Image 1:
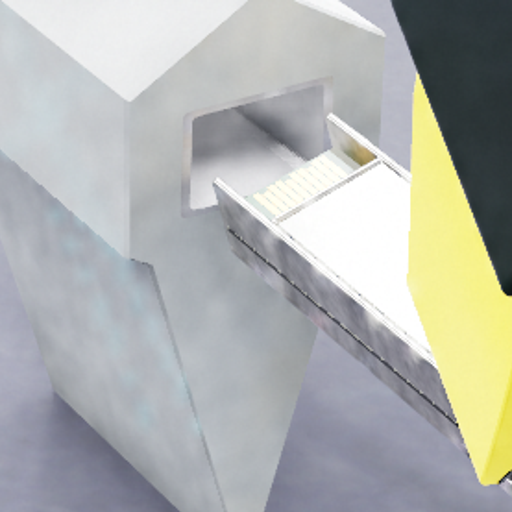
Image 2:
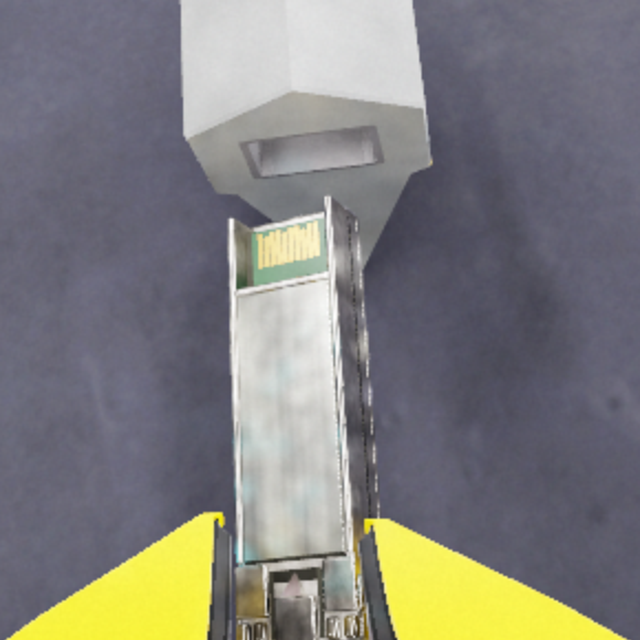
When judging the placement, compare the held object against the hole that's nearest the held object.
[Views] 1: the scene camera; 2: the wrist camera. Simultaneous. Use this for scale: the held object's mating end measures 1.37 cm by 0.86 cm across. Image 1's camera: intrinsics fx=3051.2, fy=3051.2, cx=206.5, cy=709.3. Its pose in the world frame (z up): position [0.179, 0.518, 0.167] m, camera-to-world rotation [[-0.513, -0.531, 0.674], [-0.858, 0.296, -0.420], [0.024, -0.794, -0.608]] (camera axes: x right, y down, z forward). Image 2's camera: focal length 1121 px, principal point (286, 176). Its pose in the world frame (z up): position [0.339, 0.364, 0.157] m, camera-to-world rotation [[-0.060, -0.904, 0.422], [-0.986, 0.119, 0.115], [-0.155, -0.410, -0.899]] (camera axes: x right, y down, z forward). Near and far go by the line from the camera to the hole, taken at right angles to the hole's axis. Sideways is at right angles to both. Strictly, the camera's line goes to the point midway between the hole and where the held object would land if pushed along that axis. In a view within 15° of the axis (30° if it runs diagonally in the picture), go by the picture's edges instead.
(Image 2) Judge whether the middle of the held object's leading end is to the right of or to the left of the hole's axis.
Left
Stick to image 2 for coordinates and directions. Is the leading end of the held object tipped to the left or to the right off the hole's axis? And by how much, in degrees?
1 degree right
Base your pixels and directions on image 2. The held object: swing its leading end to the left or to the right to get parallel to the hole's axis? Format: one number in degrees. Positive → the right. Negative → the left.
-1
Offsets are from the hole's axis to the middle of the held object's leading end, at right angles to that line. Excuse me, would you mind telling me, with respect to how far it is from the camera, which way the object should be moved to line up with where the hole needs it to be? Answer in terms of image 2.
Farther from the camera
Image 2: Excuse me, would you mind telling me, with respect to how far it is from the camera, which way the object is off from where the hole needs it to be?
Too near the camera
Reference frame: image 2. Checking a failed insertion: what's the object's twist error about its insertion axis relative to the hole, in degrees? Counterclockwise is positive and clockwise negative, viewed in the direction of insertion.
17°
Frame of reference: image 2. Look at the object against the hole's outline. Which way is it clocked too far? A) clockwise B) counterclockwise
B
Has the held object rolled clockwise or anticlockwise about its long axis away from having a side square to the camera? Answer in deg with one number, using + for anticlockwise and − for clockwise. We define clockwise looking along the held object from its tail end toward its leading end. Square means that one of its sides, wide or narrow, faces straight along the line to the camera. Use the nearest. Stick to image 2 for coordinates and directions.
+25
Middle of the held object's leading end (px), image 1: (277, 178)
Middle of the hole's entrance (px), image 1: (257, 147)
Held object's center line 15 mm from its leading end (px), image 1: (364, 249)
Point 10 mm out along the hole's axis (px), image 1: (314, 191)
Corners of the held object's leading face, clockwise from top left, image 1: (205, 177), (329, 107), (347, 180), (226, 249)
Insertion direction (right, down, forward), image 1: [-0.51, -0.53, 0.67]
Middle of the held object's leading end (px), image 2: (292, 212)
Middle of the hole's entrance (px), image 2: (313, 153)
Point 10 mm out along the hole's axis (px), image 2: (318, 228)
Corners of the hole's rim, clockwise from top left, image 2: (246, 143), (369, 127), (376, 162), (261, 176)
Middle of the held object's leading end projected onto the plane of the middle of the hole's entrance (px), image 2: (288, 152)
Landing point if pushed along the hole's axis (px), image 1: (232, 143)
